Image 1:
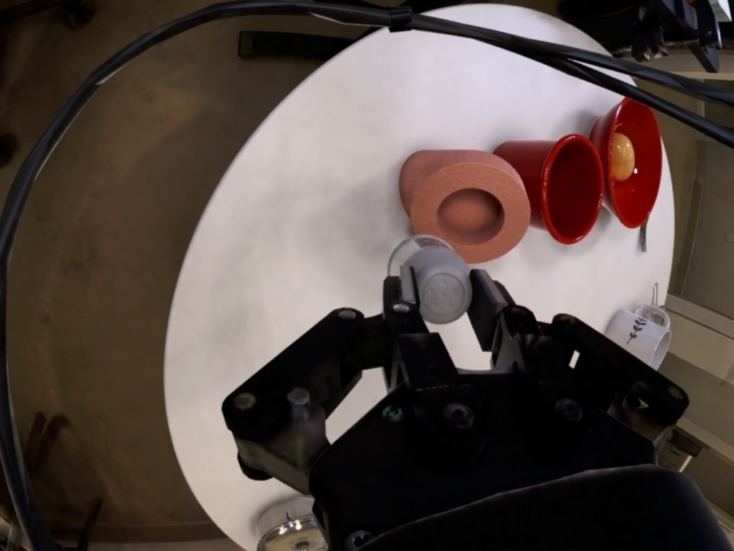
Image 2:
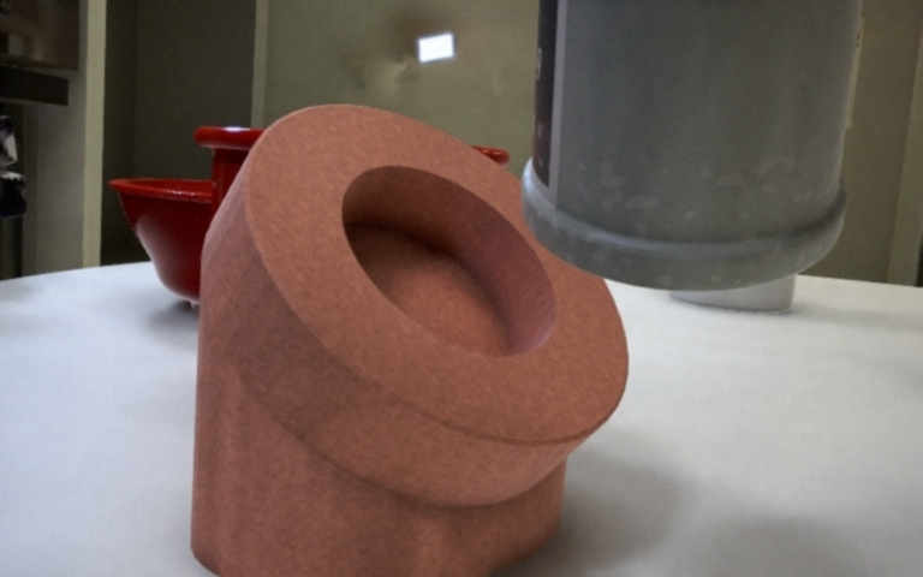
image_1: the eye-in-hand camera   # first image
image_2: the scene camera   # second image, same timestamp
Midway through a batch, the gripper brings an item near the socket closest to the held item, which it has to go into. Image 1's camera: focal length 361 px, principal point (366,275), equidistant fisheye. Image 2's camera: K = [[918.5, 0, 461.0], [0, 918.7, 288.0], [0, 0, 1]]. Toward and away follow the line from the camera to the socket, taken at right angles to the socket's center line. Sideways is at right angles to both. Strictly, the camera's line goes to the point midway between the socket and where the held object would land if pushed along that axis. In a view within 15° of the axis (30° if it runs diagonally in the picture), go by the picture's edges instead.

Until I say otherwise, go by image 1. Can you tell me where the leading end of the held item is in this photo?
(423,270)
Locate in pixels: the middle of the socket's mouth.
(470,218)
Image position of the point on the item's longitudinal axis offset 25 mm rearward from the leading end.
(428,277)
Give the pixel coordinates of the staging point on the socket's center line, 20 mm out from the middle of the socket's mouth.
(471,235)
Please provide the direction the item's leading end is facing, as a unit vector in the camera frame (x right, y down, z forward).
[0.03, -0.17, 0.99]
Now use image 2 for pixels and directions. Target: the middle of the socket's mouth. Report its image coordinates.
(454,255)
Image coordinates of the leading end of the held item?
(676,211)
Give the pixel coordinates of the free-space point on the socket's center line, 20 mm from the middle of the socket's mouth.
(510,184)
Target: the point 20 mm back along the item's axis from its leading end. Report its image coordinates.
(687,81)
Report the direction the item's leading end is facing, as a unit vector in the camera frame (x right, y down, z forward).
[0.05, 0.84, 0.54]
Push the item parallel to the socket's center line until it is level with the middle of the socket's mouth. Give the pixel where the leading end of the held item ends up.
(504,390)
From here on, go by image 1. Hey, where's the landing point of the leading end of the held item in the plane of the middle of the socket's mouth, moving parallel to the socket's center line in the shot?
(427,227)
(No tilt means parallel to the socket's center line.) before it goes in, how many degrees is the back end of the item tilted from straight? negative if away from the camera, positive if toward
+34°
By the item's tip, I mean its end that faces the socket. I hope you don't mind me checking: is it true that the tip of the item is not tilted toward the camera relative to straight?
Yes
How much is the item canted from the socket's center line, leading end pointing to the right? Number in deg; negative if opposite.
-11
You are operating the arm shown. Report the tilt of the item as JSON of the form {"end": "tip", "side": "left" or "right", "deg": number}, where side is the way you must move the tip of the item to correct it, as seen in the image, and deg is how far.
{"end": "tip", "side": "right", "deg": 11}
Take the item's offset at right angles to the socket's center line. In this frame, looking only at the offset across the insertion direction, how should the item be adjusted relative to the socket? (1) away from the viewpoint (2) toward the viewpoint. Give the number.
2
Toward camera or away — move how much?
8.6 mm toward the camera.
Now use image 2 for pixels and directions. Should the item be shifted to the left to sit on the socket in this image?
Yes
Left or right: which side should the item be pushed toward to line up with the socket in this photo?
left
